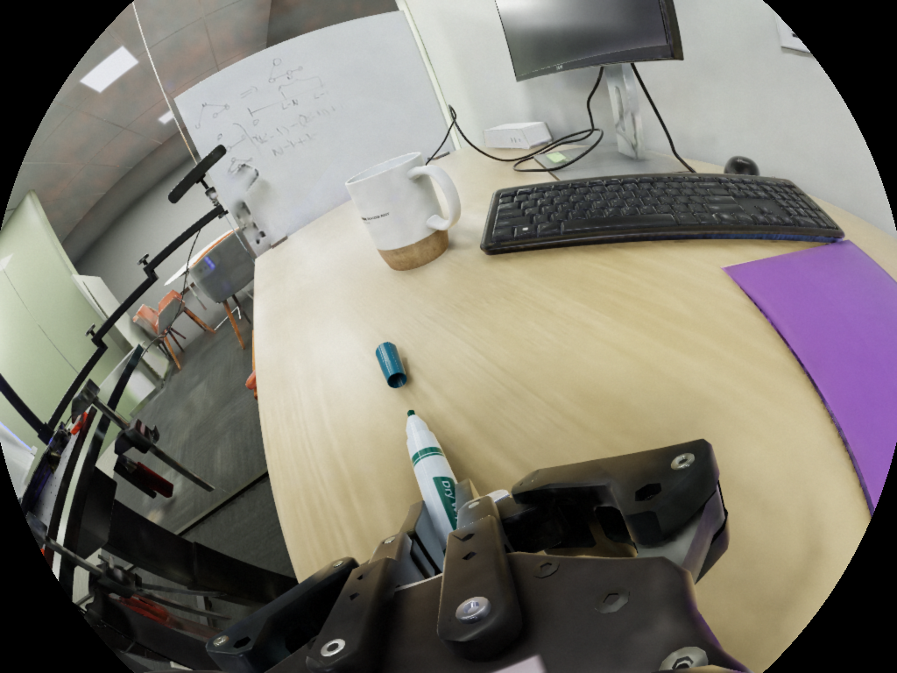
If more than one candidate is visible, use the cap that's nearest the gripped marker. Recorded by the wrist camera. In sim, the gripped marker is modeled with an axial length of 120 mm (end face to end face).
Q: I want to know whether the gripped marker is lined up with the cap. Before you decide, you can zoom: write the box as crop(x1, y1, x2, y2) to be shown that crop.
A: crop(350, 350, 470, 470)
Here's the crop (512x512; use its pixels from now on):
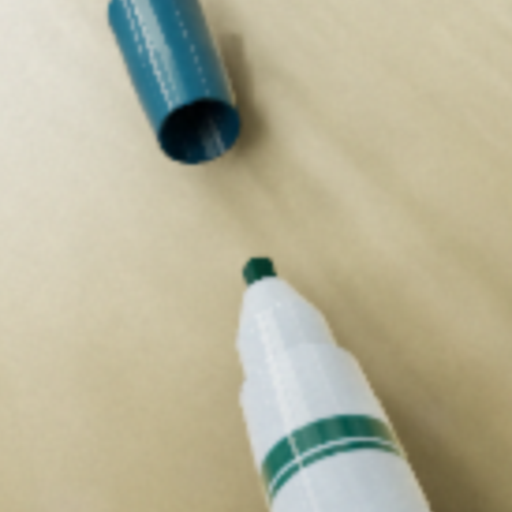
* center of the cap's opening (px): (199, 131)
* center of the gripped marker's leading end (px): (252, 262)
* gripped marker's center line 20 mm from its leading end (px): (289, 365)
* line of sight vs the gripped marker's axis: 45°
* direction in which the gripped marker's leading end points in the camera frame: [-0.33, -0.49, 0.81]
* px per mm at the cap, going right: 6.3
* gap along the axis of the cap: 33.8 mm
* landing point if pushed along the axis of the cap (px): (193, 113)
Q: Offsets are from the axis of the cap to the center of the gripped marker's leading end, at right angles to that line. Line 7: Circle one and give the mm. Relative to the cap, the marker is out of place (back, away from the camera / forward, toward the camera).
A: Forward, toward the camera, 4.1 mm
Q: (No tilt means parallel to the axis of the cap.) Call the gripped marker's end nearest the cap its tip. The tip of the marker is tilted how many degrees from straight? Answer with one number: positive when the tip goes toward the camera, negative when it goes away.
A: -3°
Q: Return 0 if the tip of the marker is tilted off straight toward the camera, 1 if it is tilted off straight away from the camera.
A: 1
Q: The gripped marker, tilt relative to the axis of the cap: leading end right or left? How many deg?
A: right, 1°
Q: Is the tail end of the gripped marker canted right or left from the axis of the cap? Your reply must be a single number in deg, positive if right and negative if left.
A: -1
